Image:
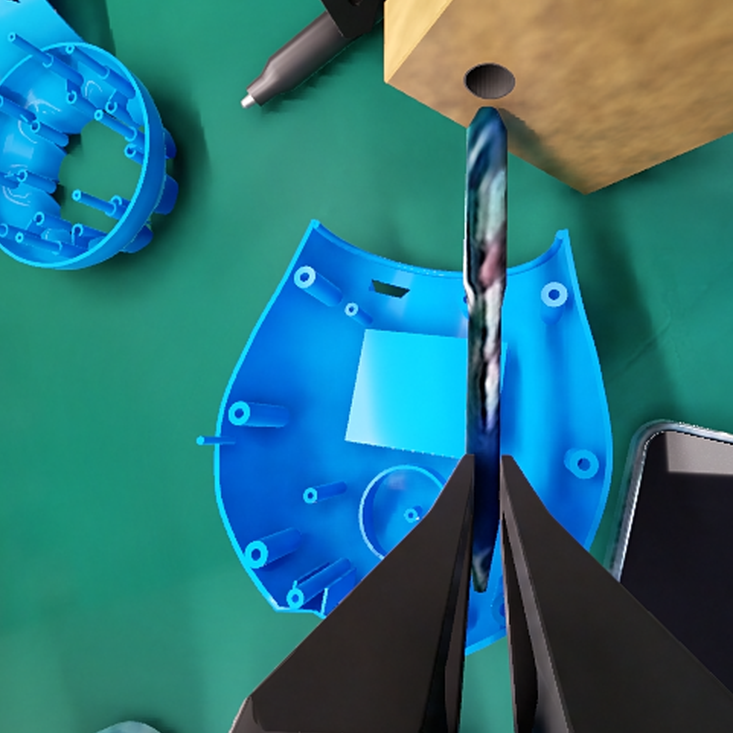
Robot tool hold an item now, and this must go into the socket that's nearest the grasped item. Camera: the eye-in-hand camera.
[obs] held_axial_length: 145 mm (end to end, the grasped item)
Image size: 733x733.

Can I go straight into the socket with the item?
Not yet. Tilt the item's back end 3° nearer to the camera, pivoting on its leading end. Shift the item 8.4 mm nearer to the camera. Then slide it straight in.
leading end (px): (488, 111)
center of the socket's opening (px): (489, 82)
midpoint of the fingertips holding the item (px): (487, 470)
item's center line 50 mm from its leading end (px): (485, 282)
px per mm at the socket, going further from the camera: 2.9
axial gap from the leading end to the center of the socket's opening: 1.9 mm
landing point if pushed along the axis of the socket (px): (487, 104)
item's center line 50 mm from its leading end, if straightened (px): (488, 279)
